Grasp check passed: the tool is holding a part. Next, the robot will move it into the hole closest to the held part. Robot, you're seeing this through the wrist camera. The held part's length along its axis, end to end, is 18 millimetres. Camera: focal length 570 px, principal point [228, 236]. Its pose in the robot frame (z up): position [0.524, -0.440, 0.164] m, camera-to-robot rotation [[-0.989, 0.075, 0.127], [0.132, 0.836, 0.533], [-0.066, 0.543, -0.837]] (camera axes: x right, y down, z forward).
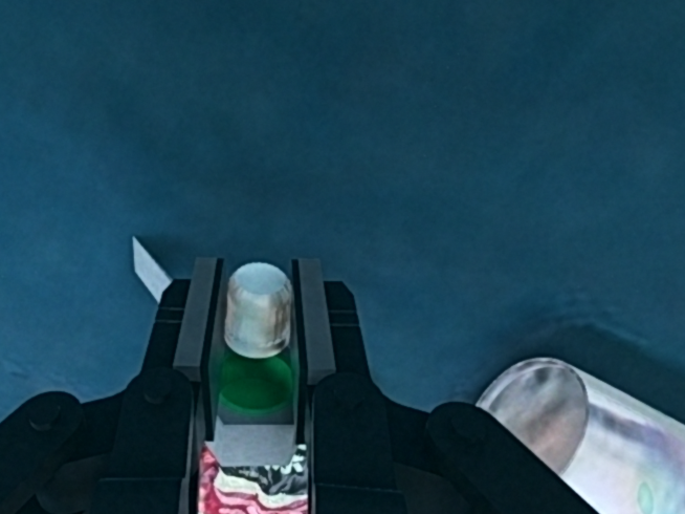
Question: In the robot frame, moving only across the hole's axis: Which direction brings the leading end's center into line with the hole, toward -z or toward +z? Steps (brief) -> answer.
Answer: Move to the right ≈ 0.5 mm, along [-0.98, 0.17, 0.04]
Move away from the viewer ≈ -2.1 mm, along [-0.04, 0.01, -1.00]
z: 0.5 × 0.04 + -2.1 × -1.0 = 2.1 mm
Final answer: +z
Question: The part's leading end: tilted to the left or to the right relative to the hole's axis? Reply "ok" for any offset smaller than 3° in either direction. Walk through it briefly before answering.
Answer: Leading end at [257, 334]
10 mm back along its center line: [259, 303]
If it were straight, that would be at [259, 303]
The difference has a component of 0.8 px to the left
At about 4.24 px/mm, that's 0.8 / 4.24 = 0.2 mm
Its back end leans asin(0.2 / 10) = 1° that way, so its leading end points to the right
Final answer: ok
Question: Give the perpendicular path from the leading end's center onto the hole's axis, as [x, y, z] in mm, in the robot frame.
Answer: [-0.4, 0.1, 2.1]
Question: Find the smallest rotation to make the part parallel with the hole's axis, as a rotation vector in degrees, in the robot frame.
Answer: [1, 0, -1]
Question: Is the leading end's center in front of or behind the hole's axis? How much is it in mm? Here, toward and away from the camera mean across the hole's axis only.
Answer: 2.1 mm behind
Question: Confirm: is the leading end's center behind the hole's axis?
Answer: yes
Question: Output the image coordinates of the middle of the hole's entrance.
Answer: [254, 378]
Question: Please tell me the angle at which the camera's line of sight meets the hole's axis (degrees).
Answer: 43
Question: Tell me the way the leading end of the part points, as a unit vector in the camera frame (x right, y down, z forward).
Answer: [-0.02, 0.83, 0.56]
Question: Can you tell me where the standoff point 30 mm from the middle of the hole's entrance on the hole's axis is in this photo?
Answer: [263, 285]
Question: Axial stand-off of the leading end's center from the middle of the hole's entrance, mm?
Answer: 13.1 mm
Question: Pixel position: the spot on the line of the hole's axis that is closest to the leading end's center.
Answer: [258, 340]
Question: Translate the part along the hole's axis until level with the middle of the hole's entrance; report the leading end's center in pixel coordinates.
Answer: [253, 372]
